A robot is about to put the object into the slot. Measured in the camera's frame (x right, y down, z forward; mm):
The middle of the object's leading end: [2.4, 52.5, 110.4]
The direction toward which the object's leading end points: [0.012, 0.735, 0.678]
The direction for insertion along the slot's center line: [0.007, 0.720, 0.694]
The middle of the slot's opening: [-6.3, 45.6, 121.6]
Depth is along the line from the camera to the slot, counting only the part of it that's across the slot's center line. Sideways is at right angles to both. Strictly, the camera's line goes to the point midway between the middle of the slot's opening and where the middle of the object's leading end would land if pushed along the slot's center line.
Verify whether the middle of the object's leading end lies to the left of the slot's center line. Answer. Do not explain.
no
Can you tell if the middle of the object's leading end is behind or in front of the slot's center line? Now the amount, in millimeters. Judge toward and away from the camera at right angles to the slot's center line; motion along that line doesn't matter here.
in front, 13 mm
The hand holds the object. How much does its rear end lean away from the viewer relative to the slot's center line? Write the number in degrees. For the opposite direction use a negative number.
+1
